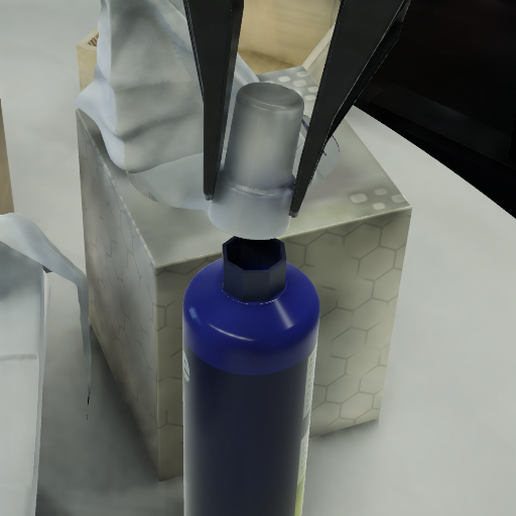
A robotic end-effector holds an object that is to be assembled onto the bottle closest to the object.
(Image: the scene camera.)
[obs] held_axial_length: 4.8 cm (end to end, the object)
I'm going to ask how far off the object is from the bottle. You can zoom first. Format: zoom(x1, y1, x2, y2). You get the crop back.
zoom(140, 60, 430, 350)
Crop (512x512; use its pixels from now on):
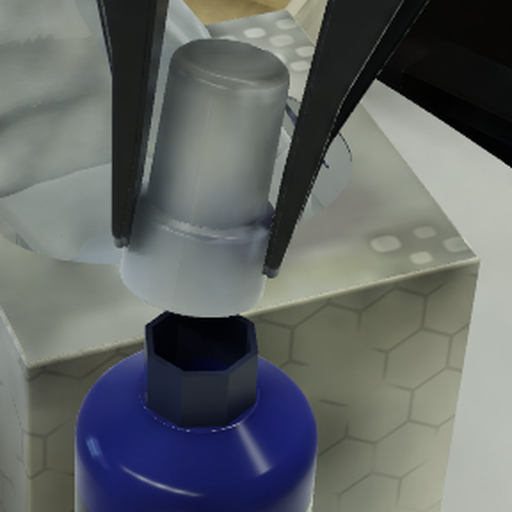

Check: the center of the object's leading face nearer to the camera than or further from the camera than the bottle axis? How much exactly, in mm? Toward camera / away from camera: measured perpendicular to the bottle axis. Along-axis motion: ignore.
5 mm further

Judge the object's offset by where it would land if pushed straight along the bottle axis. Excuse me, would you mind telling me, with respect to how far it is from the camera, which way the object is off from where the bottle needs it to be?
Too far from the camera

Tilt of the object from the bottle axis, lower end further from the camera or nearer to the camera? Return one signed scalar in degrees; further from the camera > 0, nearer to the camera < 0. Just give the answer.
-11

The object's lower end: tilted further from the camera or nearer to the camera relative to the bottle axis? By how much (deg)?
11° nearer

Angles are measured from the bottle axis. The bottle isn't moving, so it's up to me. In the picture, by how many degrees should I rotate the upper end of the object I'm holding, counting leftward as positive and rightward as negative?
7°

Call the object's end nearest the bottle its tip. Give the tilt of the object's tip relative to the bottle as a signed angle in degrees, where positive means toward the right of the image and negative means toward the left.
-7°

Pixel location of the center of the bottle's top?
(201, 338)

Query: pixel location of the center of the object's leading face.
(191, 282)

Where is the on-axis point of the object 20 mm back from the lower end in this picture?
(207, 191)

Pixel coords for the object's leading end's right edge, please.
(263, 292)

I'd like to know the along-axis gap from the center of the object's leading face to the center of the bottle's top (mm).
10

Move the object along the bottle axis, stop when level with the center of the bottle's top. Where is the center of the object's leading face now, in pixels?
(189, 322)
